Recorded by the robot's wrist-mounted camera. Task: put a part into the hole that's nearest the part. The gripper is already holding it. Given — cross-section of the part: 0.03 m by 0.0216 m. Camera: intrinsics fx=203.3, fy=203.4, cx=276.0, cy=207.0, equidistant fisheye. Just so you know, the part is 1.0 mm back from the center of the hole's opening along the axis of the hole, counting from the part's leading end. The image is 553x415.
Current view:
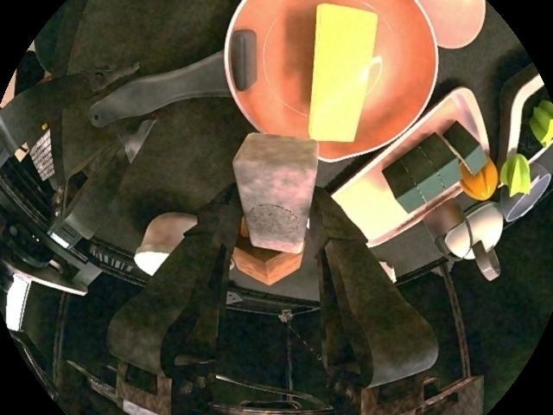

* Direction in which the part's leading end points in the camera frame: [0.01, 0.61, 0.79]
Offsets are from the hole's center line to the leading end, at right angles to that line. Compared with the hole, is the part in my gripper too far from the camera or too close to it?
It's too close to the camera.
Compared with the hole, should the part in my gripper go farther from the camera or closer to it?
It should go farther from the camera.
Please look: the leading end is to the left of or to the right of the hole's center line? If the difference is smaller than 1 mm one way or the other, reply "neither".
Right
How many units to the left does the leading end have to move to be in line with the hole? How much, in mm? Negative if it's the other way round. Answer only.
+7.8
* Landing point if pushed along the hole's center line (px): (278, 236)
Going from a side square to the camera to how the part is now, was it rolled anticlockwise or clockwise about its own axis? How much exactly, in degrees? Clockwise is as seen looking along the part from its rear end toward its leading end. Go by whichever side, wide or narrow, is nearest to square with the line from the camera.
Clockwise, 12 deg
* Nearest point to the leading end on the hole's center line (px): (265, 220)
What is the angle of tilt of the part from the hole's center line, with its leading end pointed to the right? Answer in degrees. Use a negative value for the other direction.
0
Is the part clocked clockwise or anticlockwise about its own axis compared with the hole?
Clockwise
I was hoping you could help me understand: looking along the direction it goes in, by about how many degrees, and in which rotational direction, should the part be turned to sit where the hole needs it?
13° counterclockwise
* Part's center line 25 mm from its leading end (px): (278, 211)
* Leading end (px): (278, 236)
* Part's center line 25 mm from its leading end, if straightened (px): (278, 211)
